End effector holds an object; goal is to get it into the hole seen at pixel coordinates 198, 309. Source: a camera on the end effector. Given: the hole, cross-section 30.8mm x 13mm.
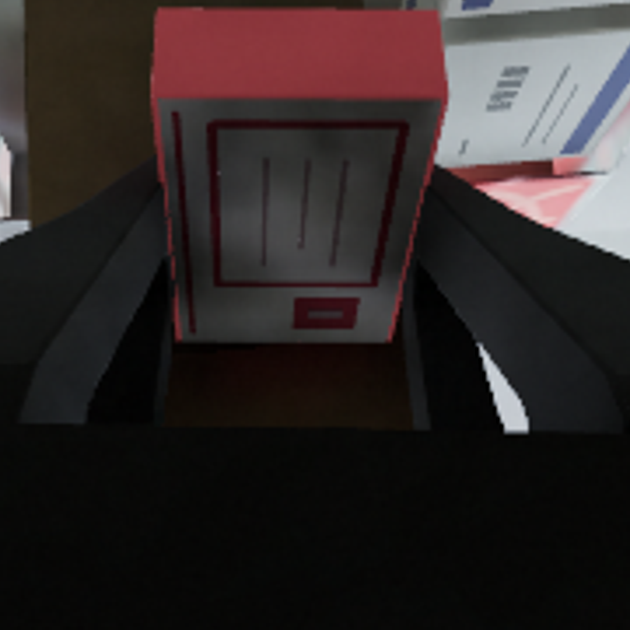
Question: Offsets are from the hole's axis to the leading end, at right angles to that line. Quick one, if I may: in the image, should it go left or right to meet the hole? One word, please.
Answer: left
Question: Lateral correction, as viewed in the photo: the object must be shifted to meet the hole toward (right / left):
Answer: Left
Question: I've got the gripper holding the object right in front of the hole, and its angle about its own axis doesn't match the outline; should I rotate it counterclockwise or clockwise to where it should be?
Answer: Rotate it 5° counterclockwise.
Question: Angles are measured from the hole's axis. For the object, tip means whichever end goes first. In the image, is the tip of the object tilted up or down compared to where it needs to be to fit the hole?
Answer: down
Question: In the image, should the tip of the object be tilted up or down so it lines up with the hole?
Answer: up
